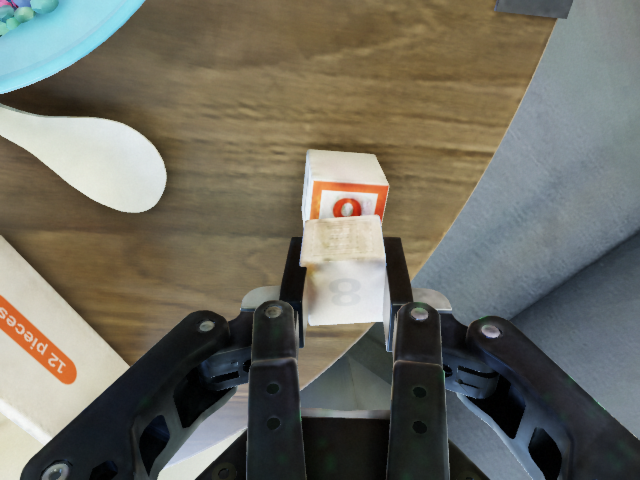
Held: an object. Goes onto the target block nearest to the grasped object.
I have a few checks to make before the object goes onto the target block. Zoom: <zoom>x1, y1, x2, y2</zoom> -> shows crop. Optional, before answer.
<zoom>260, 140, 450, 330</zoom>
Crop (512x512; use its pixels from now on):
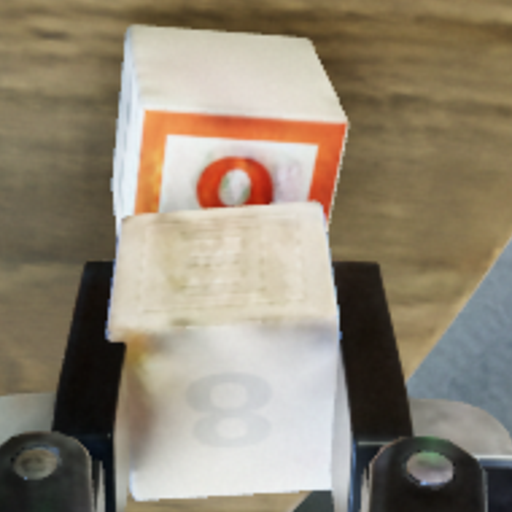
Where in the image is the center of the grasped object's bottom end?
(228, 288)
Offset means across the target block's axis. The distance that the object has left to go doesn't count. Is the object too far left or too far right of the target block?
left
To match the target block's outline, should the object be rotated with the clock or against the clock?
with
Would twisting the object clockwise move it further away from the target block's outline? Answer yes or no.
No
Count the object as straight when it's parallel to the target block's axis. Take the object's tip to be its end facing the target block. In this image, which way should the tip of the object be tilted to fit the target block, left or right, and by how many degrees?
Left, 6 degrees
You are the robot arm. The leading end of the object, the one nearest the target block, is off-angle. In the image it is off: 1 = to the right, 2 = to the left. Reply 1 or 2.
1
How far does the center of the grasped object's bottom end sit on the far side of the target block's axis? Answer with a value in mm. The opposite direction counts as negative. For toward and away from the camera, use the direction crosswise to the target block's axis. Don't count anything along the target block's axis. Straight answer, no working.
11.5
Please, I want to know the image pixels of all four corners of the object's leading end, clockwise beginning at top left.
(119, 212), (322, 197), (329, 360), (142, 372)
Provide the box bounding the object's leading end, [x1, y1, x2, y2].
[119, 197, 329, 372]
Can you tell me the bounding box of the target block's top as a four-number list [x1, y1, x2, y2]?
[121, 105, 352, 297]
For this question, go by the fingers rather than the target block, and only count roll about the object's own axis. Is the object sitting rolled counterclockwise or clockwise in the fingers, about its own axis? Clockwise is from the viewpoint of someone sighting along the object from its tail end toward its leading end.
Counterclockwise
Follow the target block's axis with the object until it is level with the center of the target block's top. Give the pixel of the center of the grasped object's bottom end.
(225, 276)
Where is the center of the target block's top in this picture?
(233, 206)
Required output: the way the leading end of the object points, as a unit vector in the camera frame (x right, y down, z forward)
[0.03, -0.55, 0.83]
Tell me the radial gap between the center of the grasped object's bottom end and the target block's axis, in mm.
12.0 mm
